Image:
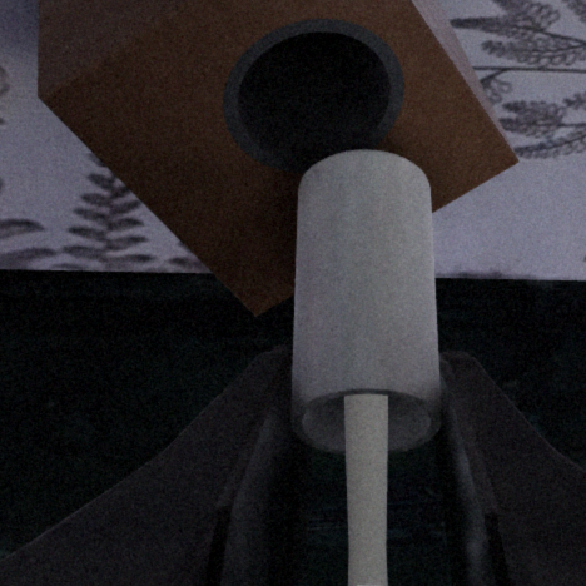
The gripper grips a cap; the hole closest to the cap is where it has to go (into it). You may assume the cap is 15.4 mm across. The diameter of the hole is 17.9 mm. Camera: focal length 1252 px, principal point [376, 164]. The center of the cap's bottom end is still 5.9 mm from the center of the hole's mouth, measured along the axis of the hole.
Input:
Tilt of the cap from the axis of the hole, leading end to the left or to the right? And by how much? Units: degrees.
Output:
14 deg right

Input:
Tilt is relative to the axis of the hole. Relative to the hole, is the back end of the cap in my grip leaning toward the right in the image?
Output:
No

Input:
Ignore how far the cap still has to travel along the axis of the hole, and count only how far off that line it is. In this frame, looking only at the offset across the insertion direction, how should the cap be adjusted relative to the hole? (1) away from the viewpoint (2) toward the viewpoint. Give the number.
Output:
2

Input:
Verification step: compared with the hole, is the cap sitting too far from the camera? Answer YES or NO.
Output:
YES

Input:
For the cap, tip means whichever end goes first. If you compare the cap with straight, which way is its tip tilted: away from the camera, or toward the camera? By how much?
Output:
Toward the camera, 12 degrees

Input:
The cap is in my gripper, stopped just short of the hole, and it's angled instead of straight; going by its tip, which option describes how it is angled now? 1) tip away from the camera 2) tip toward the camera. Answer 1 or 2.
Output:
2

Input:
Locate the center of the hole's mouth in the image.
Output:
[314, 98]

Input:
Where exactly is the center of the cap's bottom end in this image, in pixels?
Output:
[364, 186]

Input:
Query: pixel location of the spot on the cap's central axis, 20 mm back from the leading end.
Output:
[365, 335]

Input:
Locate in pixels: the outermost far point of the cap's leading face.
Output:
[379, 223]

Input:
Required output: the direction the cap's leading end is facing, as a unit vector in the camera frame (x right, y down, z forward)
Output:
[-0.01, -0.79, 0.62]

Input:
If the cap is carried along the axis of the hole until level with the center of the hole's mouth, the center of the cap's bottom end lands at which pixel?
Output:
[354, 156]

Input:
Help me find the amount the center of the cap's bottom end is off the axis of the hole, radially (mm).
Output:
10.2
